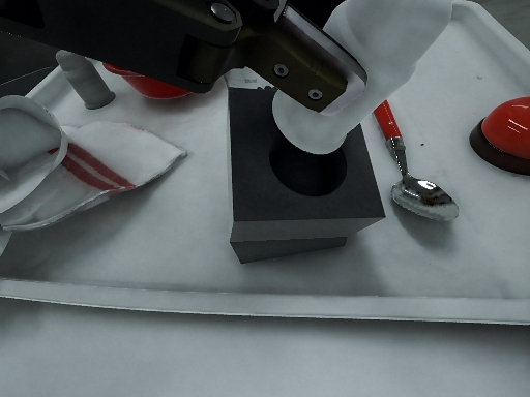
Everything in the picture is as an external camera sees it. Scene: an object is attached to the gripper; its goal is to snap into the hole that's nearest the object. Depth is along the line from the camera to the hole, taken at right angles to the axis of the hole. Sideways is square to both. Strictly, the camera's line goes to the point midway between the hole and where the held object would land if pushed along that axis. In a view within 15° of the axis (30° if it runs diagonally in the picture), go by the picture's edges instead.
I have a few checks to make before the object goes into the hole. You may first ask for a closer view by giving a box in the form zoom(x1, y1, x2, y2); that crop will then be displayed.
zoom(150, 0, 450, 300)
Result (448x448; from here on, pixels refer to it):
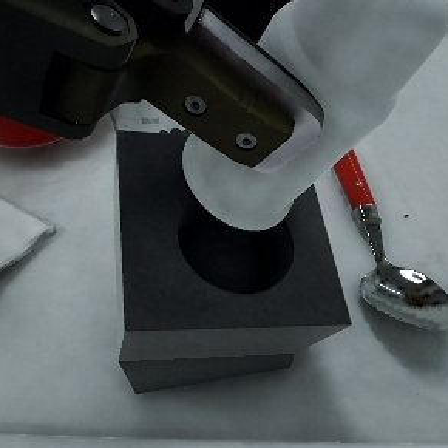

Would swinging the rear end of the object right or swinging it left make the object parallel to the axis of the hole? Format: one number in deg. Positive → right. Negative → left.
-10.8

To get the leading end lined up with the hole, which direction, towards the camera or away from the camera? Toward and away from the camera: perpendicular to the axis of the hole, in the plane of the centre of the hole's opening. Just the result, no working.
Towards

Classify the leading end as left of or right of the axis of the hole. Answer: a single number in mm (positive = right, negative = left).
-10.7

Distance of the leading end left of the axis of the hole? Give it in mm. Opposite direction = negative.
10.7
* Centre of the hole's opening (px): (236, 237)
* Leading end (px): (239, 175)
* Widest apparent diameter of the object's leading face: 124 px
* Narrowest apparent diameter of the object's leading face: 88 px
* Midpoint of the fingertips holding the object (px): (307, 99)
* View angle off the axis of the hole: 36.9°
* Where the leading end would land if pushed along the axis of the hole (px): (229, 195)
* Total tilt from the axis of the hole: 11.1°
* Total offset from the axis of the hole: 19.4 mm
